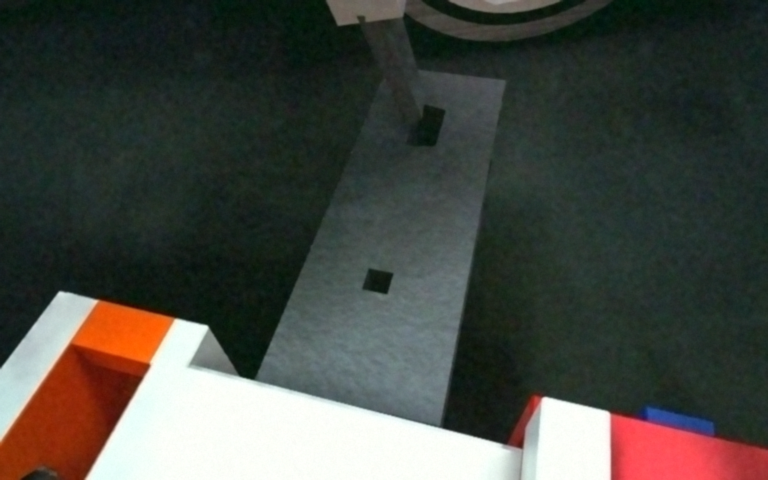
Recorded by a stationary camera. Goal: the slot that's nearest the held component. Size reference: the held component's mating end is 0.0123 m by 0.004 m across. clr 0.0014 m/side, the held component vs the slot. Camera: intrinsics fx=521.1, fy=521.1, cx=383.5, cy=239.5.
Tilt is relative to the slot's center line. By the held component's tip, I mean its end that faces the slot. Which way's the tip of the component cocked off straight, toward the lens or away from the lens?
Away

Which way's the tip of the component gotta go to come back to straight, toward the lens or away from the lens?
Toward

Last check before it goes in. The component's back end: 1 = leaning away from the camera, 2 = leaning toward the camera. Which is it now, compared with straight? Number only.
2

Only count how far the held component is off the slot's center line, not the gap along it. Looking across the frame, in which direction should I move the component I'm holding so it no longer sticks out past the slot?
To the right.

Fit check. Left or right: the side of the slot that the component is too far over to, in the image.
Left

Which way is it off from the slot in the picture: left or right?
Left

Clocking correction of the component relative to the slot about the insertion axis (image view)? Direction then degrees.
CW 5 deg

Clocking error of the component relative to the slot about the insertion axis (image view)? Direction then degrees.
CCW 5 deg

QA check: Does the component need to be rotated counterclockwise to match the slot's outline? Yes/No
No

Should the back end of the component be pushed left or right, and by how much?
Right, 14°
